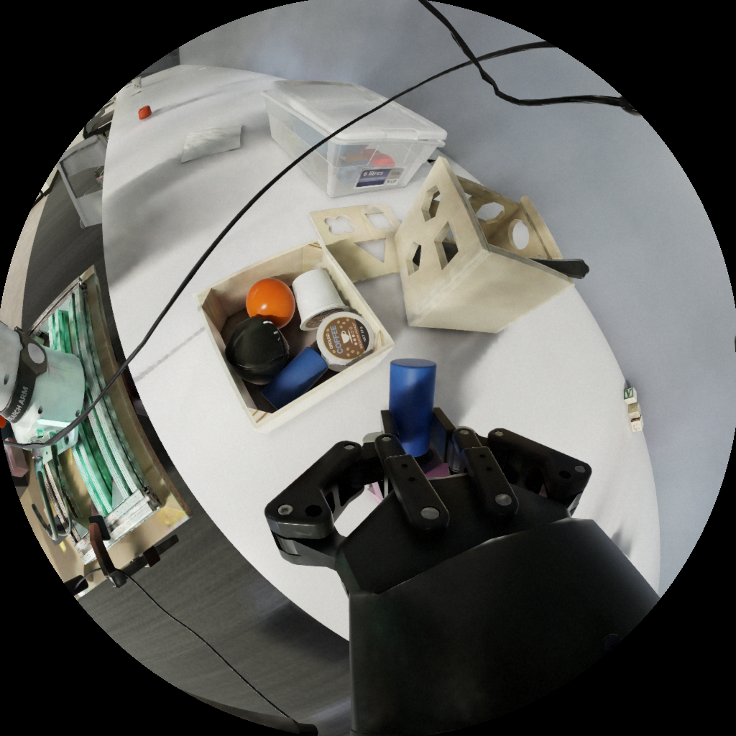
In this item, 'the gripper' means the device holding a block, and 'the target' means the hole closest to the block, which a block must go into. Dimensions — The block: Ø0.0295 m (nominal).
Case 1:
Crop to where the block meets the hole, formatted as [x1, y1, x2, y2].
[320, 370, 490, 540]
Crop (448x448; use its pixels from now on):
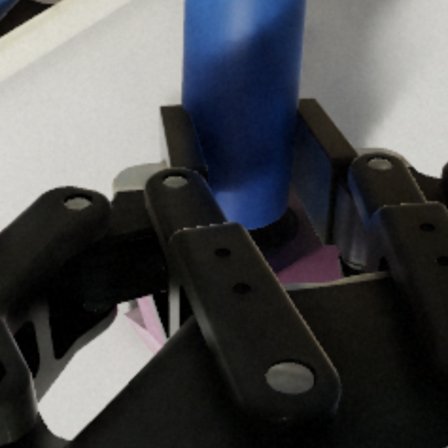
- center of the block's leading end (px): x=232, y=202
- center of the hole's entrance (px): x=237, y=232
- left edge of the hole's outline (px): x=182, y=244
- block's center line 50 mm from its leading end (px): x=244, y=20
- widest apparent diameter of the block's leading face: 110 px
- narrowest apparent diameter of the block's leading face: 55 px
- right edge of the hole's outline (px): x=292, y=218
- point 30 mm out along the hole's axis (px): x=215, y=133
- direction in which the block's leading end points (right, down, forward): [-0.01, 0.98, 0.22]
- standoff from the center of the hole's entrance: 8.3 mm
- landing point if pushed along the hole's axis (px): x=238, y=228
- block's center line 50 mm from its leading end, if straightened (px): x=190, y=25
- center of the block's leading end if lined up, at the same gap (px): x=232, y=206
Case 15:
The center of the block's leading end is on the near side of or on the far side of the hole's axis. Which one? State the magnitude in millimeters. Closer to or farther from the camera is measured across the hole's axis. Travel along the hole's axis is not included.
far side, 1.9 mm
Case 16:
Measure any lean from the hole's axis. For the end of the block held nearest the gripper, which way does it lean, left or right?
right
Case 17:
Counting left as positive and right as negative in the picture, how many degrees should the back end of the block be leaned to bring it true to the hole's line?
15°
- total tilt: 15 deg
